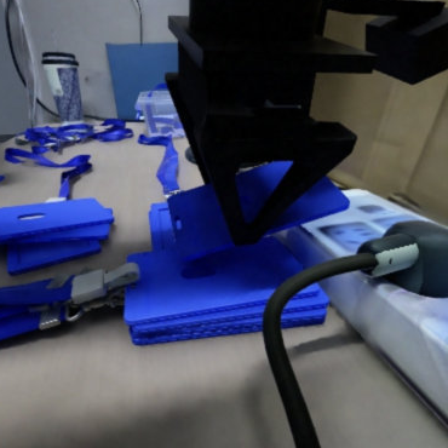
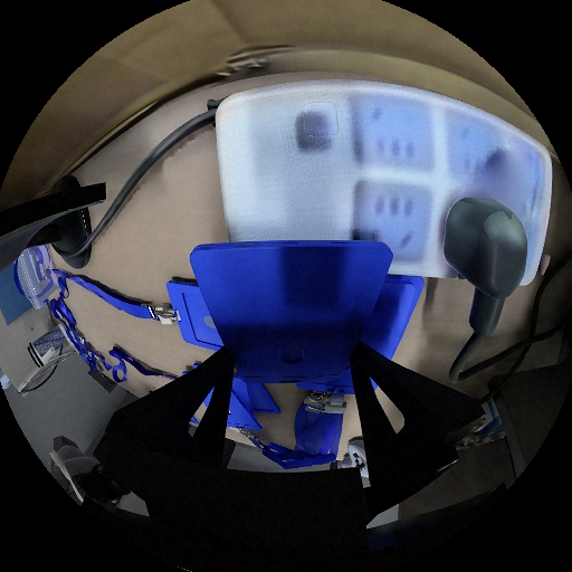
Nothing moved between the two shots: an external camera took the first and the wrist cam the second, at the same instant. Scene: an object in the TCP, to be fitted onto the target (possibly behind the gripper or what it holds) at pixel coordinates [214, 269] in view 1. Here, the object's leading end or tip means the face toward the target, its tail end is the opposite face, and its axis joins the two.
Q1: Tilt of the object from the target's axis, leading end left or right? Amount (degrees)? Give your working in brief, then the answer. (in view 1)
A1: Leading end at (248, 204)
10 mm back along its center line: (246, 192)
If it were straight, that would be at (249, 190)
The difference has a component of 2.7 px left
At about 1.5 px/mm, that's 2.7 / 1.5 = 1.8 mm
Its tail end leans asin(1.8 / 10) = 10° that way, so its leading end points right
Final answer: 10° right
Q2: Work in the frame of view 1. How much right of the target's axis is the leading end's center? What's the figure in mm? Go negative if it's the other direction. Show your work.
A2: Leading end at (248, 204), target at (214, 269)
Gap along the axis ≈ 27.5 mm
Pushed straight on, it lands at (247, 239)
Its miss has a component of 32.5 px right
Scale that way ≈ 1.46 px/mm
Offset = 32.5 / 1.46 = 22.3 mm
Final answer: 22.3
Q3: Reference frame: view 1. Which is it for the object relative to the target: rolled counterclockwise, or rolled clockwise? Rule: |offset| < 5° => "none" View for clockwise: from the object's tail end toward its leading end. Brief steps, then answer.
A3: Across its leading end, its midline runs from (173, 229) to (325, 179)
Matched to the target, that would run from (173, 230) to (324, 178)
So it's rolled about 2° clockwise
Final answer: none
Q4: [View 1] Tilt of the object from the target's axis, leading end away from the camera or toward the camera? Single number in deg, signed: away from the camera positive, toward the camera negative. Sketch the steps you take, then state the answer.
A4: If it were straight, the object would be seen about 68° from end-on
It's seen about 52° from end-on
Its tail end leans 68 - 52 = 16° toward the camera, so its leading end points away from the camera
Final answer: 16
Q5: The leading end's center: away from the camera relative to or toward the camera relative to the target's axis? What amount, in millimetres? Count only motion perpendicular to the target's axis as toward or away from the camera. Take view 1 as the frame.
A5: 40.8 mm away
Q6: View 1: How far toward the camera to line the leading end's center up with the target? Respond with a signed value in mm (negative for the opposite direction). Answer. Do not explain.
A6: 40.8
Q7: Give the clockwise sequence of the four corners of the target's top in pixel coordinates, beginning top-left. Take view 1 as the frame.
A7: (126, 253), (275, 234), (324, 289), (122, 322)
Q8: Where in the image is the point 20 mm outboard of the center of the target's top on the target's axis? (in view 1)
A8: (213, 242)
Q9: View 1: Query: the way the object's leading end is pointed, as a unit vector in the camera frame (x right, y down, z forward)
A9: [0.23, 0.66, 0.71]
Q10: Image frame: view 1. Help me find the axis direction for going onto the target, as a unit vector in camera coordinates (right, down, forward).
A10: [0.03, 0.86, 0.51]
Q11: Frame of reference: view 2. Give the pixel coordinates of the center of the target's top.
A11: (346, 350)
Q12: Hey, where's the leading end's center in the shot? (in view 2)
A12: (291, 337)
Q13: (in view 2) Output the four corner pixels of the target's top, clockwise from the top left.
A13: (298, 272), (418, 284), (373, 396), (295, 388)
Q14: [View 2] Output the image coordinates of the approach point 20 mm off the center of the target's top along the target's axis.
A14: (346, 373)
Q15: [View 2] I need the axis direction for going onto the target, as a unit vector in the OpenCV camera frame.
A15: [0.22, -0.47, 0.86]
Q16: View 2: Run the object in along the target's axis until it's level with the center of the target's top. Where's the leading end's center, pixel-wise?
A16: (300, 307)
